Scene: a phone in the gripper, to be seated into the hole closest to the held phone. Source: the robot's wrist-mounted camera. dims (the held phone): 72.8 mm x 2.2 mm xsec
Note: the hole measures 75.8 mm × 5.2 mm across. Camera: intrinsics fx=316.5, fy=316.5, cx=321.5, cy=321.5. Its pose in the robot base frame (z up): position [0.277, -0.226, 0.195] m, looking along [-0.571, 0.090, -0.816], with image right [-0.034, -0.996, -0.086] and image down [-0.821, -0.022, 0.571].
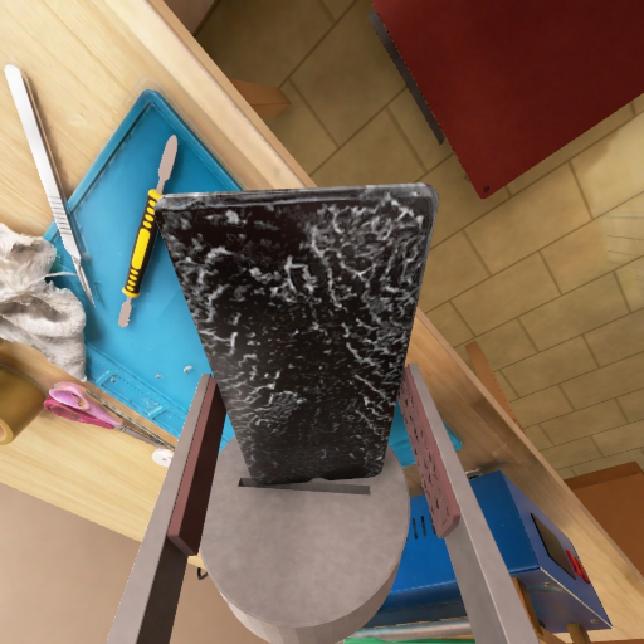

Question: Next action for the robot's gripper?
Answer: Swing the phone's rear end 5° away from the camera, pivoting on its leading end. Roll it 8° clockwise, as seen from its rear end. Shift the phone 8 mm left and 2 mm towards the camera. Then slide it straight in.
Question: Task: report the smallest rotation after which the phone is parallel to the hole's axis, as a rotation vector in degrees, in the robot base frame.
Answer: [0, 5, 1]
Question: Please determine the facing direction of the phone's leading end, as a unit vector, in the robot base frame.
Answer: [-1.00, 0.02, -0.09]
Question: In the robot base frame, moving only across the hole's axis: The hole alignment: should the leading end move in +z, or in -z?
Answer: +z
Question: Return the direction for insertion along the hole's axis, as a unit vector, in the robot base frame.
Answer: [-1.00, 0.00, 0.00]
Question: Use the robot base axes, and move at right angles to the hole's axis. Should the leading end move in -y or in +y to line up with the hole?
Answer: +y
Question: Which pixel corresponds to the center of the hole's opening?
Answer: (303, 486)
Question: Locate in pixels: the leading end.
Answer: (317, 479)
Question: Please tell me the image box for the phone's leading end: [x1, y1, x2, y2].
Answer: [260, 473, 374, 486]
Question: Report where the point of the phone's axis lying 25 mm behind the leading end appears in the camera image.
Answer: (316, 458)
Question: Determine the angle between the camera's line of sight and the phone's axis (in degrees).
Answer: 24
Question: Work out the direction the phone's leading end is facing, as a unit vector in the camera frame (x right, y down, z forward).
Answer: [0.02, 0.77, 0.64]
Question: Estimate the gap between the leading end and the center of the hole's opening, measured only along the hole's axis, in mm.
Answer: 1
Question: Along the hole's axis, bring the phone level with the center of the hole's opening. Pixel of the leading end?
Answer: (317, 480)
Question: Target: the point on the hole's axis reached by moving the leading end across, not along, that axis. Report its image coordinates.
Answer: (303, 485)
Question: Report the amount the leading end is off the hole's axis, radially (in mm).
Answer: 9
